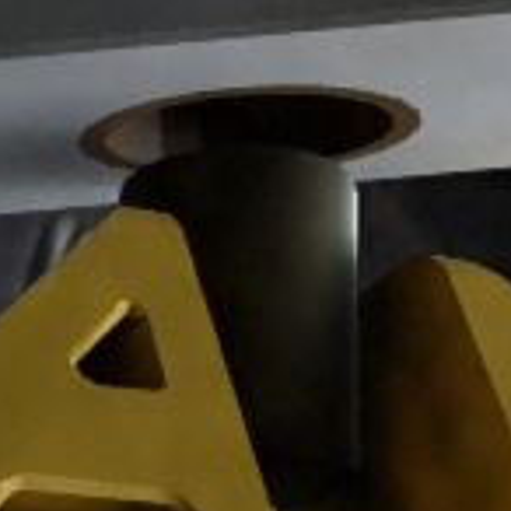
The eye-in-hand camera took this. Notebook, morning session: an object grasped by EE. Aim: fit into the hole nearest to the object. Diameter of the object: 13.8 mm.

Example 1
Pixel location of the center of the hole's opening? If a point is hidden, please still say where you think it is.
(251,133)
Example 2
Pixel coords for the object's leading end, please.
(237,187)
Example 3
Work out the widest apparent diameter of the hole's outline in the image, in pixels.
289 px
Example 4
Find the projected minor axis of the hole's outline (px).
75 px
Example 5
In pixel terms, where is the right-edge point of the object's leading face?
(356,181)
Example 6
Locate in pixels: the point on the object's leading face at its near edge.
(234,141)
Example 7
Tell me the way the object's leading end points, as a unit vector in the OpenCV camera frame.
[-0.07, -0.90, 0.44]
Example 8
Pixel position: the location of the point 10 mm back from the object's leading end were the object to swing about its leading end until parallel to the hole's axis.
(248,356)
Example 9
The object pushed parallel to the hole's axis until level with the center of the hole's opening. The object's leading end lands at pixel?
(235,157)
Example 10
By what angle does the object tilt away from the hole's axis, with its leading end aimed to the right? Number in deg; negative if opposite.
2
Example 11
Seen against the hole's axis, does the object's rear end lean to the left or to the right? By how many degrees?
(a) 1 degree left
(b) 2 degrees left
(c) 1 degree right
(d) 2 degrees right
b
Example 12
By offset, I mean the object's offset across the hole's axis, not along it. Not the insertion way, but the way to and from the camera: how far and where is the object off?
5.1 mm too far from the camera
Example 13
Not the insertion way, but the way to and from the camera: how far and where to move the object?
5.1 mm closer to the camera
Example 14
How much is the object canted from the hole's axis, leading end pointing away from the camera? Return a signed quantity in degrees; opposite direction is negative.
8
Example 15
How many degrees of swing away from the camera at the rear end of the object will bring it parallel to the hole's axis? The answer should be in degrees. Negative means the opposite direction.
8
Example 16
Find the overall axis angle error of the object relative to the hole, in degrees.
8 degrees
